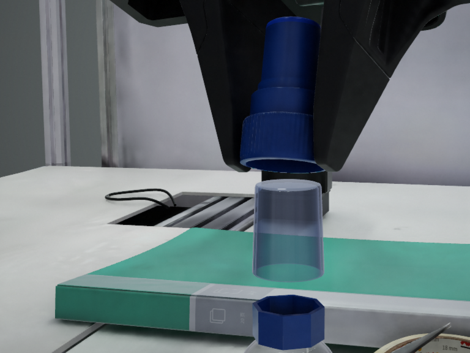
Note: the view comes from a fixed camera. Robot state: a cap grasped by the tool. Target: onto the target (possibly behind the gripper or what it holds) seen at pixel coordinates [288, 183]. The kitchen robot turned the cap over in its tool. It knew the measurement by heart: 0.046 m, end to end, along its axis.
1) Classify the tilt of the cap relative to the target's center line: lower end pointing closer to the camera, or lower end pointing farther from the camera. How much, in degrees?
17 degrees closer
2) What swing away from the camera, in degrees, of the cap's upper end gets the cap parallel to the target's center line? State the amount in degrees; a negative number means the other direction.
-17
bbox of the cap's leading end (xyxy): [240, 158, 330, 173]
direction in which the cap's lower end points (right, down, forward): [-0.07, 0.99, -0.15]
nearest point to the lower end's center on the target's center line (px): [288, 165]
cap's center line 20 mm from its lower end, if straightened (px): [285, 100]
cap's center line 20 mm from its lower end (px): [289, 102]
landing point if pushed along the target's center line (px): [285, 184]
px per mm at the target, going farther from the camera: 0.5
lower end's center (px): [285, 166]
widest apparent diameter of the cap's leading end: 91 px
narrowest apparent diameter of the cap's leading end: 15 px
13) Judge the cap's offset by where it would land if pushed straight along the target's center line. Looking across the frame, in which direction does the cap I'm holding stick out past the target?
To the left.
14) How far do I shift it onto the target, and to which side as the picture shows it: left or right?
1 mm to the right
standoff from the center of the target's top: 0.006 m
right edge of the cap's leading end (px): [330, 169]
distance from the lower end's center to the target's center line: 0.002 m
